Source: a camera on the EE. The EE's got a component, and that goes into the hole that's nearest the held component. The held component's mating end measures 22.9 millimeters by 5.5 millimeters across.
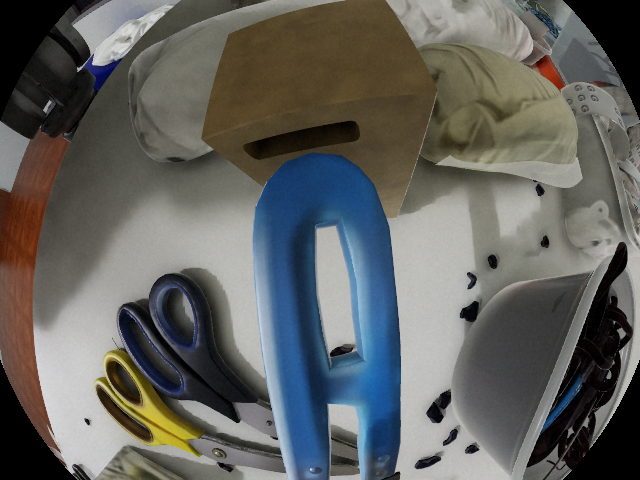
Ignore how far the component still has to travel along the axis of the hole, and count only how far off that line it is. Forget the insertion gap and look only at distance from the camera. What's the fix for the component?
Move it away from the camera.

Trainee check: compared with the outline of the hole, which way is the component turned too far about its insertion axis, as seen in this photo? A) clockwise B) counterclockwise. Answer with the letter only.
A

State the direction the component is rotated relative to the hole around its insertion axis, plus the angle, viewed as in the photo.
clockwise, 17°

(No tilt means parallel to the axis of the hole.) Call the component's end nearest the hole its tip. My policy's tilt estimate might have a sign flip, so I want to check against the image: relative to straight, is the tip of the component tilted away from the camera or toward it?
The tip is tilted toward the camera.

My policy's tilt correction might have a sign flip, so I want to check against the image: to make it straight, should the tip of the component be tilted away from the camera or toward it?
The tip should be tilted away from the camera.

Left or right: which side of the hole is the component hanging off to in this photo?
right

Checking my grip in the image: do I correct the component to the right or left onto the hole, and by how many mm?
Left, 2.6 mm

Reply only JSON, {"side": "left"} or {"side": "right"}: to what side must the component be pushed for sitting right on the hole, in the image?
{"side": "left"}
